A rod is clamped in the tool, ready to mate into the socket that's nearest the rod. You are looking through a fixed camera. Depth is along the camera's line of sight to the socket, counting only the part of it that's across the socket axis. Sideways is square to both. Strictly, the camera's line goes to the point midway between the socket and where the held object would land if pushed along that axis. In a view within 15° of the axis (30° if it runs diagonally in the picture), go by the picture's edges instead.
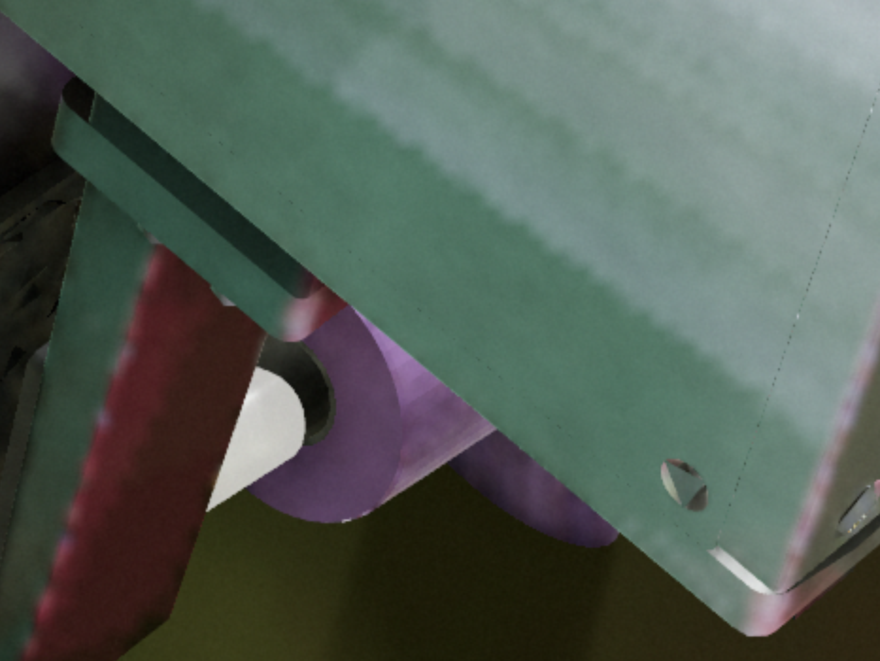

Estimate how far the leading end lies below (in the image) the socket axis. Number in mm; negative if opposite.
+1.1

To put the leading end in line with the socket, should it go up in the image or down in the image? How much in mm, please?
up, 1.1 mm

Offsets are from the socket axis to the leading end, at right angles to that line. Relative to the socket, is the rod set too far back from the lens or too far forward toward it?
Too far back from the lens, 1.4 mm.

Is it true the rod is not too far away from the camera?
No

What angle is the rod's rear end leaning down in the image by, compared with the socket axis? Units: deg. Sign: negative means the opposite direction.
0

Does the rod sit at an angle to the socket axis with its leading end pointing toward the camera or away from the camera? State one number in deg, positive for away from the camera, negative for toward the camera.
0

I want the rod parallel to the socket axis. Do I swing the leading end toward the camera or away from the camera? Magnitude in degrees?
0°

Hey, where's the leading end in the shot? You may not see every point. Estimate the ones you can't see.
(272, 408)

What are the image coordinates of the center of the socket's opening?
(285, 387)

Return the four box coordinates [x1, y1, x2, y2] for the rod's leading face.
[233, 361, 312, 455]

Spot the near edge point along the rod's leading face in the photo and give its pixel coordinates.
(302, 390)

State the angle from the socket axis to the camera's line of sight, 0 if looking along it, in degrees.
48°

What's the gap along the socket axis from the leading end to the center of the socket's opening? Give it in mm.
1.5 mm

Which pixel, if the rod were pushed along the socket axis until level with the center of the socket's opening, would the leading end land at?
(283, 402)

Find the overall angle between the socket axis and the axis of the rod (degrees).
0°
